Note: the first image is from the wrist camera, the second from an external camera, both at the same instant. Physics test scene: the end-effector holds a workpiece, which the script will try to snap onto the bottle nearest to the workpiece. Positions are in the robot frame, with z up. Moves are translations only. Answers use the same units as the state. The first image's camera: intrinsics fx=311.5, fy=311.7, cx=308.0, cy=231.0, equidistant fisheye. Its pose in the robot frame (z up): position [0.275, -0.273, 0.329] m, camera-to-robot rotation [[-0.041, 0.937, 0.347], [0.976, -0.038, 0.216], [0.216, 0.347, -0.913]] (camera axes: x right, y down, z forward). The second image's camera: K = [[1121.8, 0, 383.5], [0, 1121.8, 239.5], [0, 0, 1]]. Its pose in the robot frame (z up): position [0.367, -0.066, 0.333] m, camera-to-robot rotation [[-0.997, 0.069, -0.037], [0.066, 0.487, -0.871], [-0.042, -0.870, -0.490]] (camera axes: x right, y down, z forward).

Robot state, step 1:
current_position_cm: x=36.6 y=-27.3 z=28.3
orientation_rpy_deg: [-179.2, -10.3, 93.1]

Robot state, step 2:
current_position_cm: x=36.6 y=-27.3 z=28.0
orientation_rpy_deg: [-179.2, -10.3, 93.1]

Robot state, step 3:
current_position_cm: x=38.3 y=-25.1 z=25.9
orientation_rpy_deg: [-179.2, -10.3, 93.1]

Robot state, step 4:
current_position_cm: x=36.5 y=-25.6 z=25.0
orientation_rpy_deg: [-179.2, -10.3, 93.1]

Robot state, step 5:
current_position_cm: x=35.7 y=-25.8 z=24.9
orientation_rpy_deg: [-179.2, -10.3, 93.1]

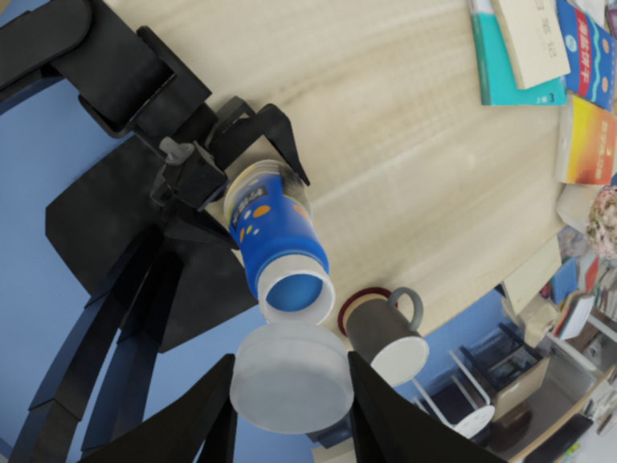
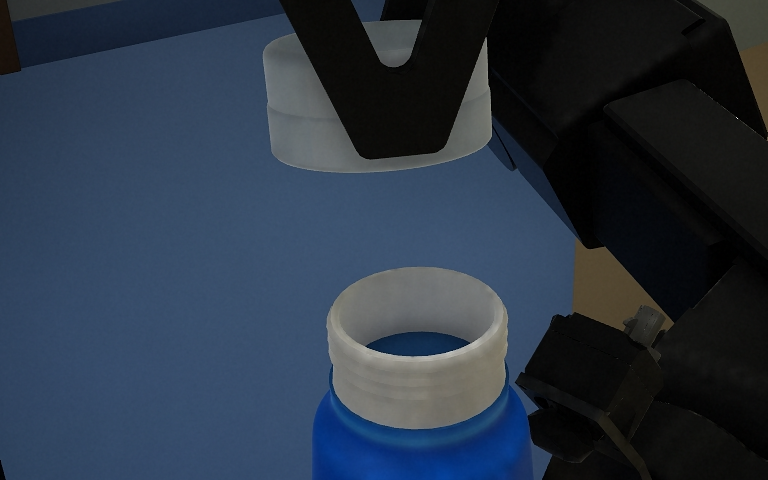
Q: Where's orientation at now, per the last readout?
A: [-179.2, -10.3, 93.1]

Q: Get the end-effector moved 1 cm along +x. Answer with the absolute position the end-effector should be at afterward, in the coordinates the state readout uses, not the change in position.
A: x=36.7 y=-25.8 z=24.9
